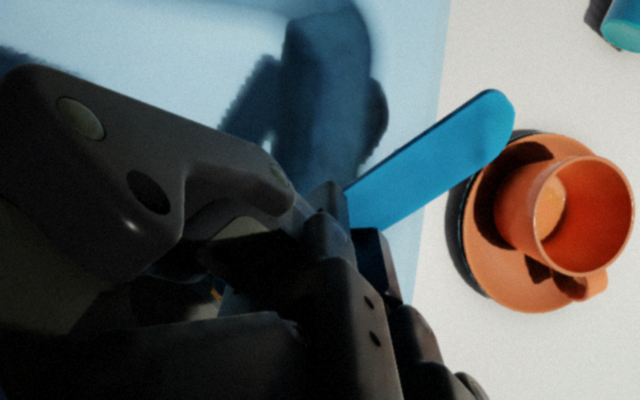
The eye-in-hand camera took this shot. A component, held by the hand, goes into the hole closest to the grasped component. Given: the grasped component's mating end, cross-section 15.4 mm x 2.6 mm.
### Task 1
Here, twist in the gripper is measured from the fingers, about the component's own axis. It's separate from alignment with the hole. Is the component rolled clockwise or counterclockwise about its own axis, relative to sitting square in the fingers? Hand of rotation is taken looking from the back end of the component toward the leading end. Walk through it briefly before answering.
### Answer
Across its leading end, its midline runs from (211, 286) to (237, 305)
Square in the fingers, that would run from (212, 284) to (236, 307)
So it's rolled about 9° counterclockwise
Final answer: Counterclockwise
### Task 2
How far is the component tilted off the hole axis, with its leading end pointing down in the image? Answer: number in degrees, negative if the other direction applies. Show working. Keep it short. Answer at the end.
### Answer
Leading end at (224, 295)
50 mm back along its center line: (341, 218)
If it were straight, that would be at (335, 202)
The difference has a component of 16.5 px down in the image
At about 3.52 px/mm, that's 16.5 / 3.52 = 4.7 mm
Its back end leans asin(4.7 / 50) = 5° that way, so its leading end points up in the image
Final answer: -5
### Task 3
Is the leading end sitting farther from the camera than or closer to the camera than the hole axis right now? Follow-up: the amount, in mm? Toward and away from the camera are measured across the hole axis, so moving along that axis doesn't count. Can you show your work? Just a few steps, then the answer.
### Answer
Leading end at (224, 295), hole at (232, 305)
Gap along the axis ≈ 1.7 mm
Pushed straight in, it lands at (221, 298)
Its miss has a component of 4.3 px closer to the camera
Scale that way ≈ 1.86 px/mm
Offset = 4.3 / 1.86 = 2.3 mm
Final answer: Closer, 2.3 mm
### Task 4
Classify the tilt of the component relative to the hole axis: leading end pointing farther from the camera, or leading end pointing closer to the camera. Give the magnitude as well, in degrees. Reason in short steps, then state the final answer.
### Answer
Leading end at (224, 295)
50 mm back along its center line: (341, 218)
If it were straight, that would be at (335, 202)
The difference has a component of 4.7 px closer to the camera
At about 1.28 px/mm, that's 4.7 / 1.28 = 3.7 mm
Its back end leans asin(3.7 / 50) = 4° that way, so its leading end points farther from the camera
Final answer: Farther, 4°
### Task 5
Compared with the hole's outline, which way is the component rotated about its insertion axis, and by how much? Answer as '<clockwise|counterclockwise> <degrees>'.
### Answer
counterclockwise 7
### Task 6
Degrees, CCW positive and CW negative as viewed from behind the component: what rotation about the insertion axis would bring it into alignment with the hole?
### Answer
-7°
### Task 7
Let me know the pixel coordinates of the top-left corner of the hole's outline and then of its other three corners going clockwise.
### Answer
(214, 284), (253, 316), (250, 325), (210, 293)
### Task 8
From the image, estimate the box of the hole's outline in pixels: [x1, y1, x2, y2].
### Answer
[210, 284, 253, 325]
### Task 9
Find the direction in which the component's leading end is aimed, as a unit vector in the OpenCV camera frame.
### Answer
[-0.74, 0.51, 0.44]
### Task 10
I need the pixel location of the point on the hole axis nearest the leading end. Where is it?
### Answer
(235, 302)
